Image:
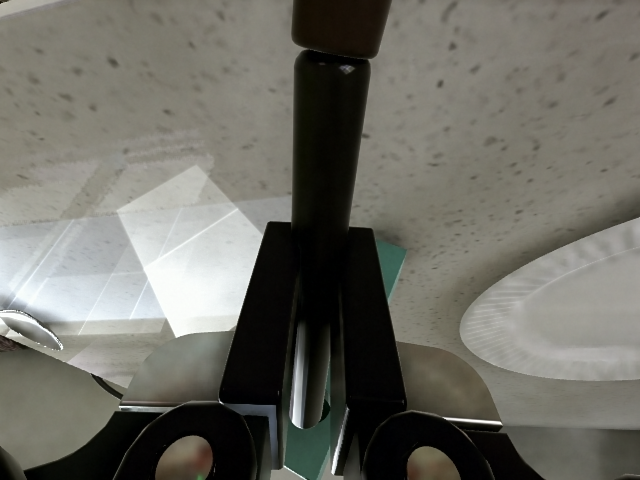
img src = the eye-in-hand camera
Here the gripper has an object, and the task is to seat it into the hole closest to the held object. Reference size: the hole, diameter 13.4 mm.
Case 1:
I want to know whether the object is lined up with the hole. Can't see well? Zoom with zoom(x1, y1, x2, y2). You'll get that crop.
zoom(210, 330, 360, 480)
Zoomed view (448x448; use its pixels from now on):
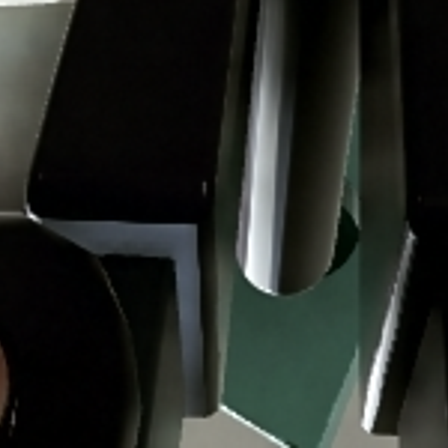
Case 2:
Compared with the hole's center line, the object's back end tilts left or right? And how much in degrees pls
Right, 5 degrees
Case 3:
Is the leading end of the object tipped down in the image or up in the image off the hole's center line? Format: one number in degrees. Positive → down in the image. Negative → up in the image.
14
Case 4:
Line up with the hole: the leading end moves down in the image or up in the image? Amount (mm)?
Up, 6.1 mm
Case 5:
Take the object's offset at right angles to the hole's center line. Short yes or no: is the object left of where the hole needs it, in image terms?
Yes
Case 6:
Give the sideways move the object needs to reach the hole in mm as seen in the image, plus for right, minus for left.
+1.9 mm
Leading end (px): x=284, y=250
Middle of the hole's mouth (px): x=307, y=218
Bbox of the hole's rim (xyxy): [253, 161, 361, 280]
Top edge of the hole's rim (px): x=308, y=160
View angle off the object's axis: 24 degrees
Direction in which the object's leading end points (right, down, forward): [-0.06, 0.80, 0.60]
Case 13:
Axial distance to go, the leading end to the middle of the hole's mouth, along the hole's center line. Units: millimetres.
Unclear when looking along the axis: about 8 to 23 mm. A look from the side would settle it.
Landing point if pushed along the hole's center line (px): x=291, y=275
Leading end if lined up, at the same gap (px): x=302, y=189
